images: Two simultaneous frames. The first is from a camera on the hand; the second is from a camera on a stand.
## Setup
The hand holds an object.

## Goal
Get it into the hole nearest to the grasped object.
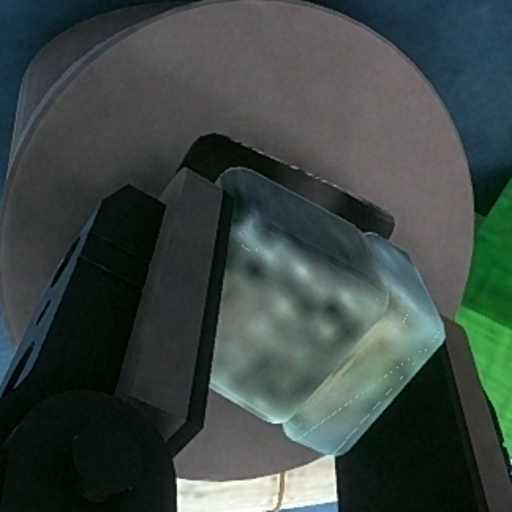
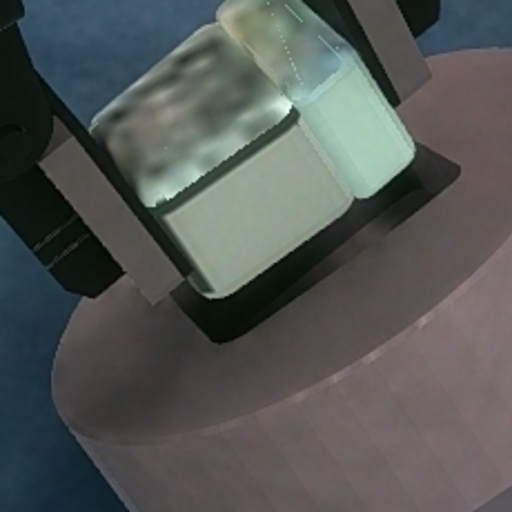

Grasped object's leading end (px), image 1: [279, 265]
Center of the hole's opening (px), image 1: [264, 253]
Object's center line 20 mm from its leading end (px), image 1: [296, 344]
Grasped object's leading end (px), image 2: [281, 190]
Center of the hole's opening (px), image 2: [306, 232]
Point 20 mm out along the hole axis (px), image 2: [226, 110]
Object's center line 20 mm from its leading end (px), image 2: [209, 89]
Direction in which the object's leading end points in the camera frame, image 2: [0.45, 0.62, 0.64]
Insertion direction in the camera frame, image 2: [0.51, 0.77, 0.38]
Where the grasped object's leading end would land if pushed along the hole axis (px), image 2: [308, 231]
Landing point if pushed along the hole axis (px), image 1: [265, 254]

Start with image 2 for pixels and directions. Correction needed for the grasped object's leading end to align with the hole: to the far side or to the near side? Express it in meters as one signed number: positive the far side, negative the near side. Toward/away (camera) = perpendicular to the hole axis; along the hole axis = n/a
0.0000

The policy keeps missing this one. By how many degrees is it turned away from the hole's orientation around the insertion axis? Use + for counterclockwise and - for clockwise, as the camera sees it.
-3°

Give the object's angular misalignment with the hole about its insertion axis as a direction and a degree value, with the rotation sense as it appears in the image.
clockwise 3 deg

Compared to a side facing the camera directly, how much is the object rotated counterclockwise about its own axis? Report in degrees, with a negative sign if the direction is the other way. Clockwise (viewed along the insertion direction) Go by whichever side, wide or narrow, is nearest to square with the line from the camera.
5

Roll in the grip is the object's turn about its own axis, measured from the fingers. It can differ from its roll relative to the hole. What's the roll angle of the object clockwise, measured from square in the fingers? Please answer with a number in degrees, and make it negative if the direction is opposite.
1

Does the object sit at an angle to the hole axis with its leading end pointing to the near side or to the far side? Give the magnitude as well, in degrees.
Far side, 18°

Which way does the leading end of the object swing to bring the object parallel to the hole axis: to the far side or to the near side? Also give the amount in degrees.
Near side, 18°

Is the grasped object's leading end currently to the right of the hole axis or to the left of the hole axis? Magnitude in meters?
Right, 0.0002 m
